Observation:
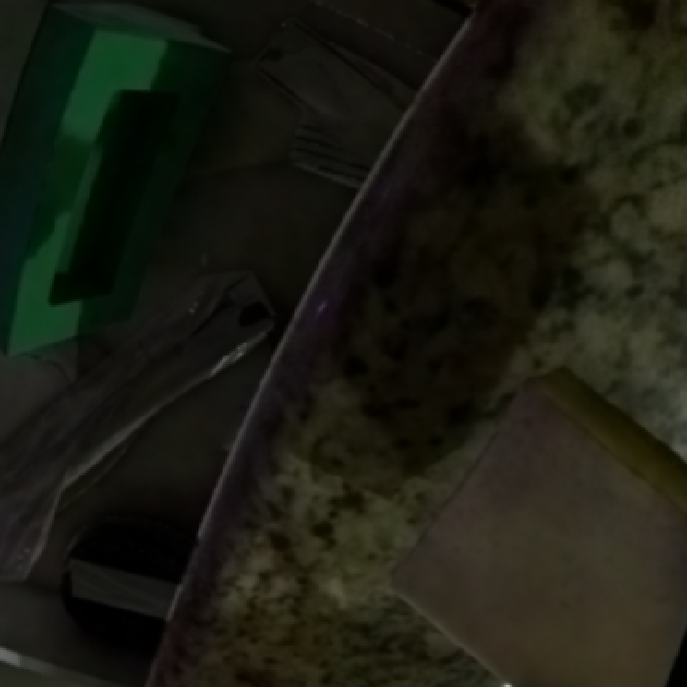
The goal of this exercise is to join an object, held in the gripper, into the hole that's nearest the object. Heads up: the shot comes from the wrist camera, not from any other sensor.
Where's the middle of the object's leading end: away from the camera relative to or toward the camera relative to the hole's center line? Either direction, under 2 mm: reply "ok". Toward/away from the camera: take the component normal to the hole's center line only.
toward

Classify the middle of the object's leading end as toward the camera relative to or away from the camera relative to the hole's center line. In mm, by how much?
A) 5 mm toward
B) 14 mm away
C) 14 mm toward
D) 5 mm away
A

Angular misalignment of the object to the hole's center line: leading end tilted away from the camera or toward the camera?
away

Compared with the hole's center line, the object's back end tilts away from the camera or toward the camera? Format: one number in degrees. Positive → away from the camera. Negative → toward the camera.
-4

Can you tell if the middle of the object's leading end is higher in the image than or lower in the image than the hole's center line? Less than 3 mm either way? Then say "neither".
neither

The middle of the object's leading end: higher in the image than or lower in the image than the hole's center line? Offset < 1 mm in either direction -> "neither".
higher

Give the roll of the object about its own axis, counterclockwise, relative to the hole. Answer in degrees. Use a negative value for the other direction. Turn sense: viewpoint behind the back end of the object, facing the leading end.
4

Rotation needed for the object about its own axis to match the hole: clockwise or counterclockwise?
clockwise
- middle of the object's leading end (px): (465, 479)
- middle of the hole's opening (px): (108, 201)
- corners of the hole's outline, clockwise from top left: (112, 87), (183, 94), (110, 293), (46, 309)
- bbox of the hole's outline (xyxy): [46, 87, 183, 309]
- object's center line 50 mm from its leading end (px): (625, 611)
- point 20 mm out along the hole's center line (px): (143, 229)
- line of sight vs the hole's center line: 46 deg
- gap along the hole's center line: 144 mm
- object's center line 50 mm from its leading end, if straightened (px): (623, 608)
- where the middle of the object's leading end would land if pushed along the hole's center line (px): (103, 191)
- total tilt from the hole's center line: 4 deg
